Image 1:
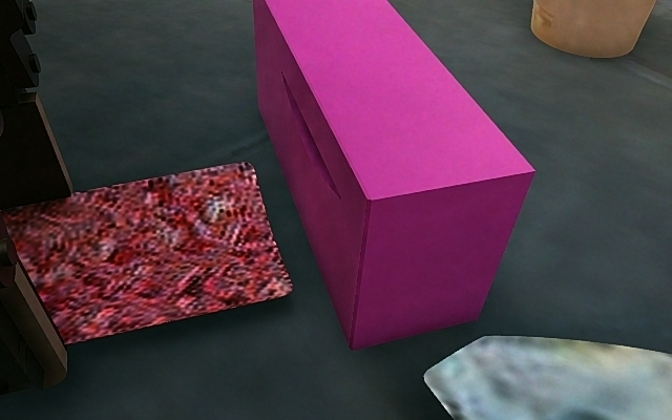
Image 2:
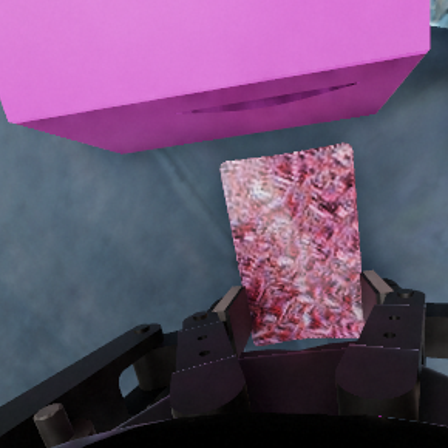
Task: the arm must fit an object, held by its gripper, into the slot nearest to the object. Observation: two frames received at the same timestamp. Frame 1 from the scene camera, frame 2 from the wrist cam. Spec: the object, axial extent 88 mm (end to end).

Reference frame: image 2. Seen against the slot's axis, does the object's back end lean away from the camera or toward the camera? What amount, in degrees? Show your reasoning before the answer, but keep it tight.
If it were straight, the object would be seen about 81° from end-on
It's seen about 82° from end-on
Its back end leans 82 - 81 = 1° away from the camera, so its leading end points toward the camera
Answer: 1 degree away
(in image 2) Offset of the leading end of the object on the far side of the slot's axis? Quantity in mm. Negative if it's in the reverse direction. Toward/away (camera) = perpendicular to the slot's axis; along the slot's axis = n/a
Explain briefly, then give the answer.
Image 2: leading end at (284, 152), slot at (266, 102)
Image 1: leading end at (271, 226), slot at (306, 138)
Let g be the gap along the axis, d the offset away from image 2's camera, and s the offset to the right in image 2
s ≈ 4.2 mm
In image 2 it looks 18.5 mm out along the axis: 0.96 g + 0.29 d - 0.01 s = 18.5
In image 1 it looks 23.8 mm across the axis (down is positive): 0.76 d + 0.65 s = 23.8
Solving: g = 10.9 mm, d = 27.7 mm
Answer: 27.7
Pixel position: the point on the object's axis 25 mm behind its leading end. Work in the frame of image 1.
(185, 243)
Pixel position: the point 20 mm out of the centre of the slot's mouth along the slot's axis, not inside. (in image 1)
(231, 149)
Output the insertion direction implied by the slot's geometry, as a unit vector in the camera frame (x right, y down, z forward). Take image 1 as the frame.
[0.95, -0.17, 0.25]
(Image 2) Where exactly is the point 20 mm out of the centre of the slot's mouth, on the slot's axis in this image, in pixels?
(275, 168)
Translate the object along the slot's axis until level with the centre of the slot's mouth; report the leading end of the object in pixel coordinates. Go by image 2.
(280, 124)
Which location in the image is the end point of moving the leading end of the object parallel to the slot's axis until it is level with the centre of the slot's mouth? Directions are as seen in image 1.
(307, 219)
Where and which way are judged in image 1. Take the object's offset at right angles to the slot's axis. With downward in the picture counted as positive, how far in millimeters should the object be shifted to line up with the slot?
-22.6 mm
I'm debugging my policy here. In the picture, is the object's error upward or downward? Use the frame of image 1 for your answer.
Downward
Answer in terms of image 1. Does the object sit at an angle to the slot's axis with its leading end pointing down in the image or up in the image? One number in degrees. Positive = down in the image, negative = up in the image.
-1
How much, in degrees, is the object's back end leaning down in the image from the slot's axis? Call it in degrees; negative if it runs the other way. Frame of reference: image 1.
1
